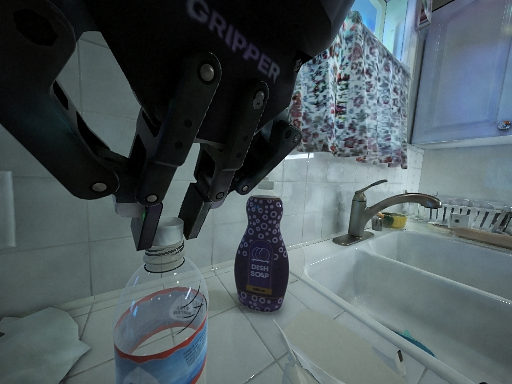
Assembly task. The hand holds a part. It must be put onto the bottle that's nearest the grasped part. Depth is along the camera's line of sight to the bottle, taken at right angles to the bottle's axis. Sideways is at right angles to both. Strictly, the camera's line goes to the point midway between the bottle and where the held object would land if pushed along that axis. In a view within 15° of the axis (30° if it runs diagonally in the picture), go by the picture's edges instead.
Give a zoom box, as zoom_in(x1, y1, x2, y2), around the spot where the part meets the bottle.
zoom_in(110, 200, 210, 300)
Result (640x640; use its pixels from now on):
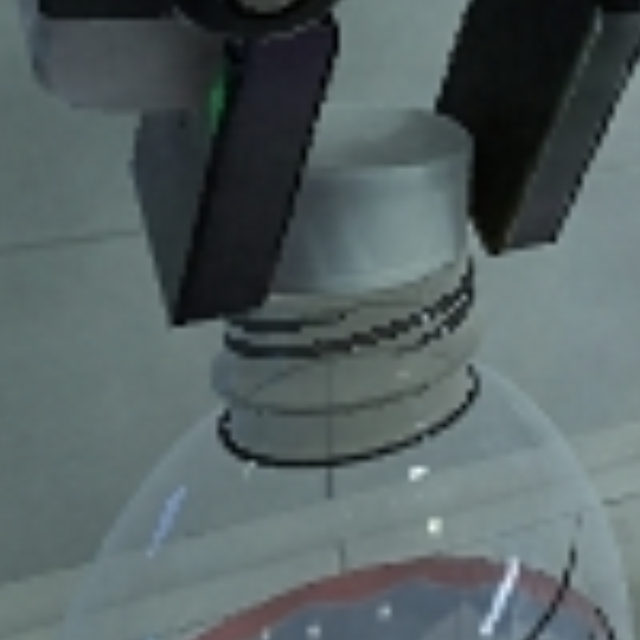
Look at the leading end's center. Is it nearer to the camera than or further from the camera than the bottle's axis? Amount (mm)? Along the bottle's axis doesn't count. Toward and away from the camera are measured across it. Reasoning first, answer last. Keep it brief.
Leading end at [339, 245], bottle at [353, 258]
Gap along the axis ≈ 3.0 mm
Pushed straight on, it lands at [340, 271]
Its miss has a component of 11.3 px nearer to the camera
Scale that way ≈ 3.26 px/mm
Offset = 11.3 / 3.26 = 3.5 mm
=> nearer, 3.5 mm
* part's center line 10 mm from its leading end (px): [346, 157]
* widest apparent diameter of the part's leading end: 268 px
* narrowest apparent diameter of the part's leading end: 94 px
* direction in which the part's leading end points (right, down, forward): [-0.13, 0.98, 0.11]
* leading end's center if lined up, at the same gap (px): [353, 232]
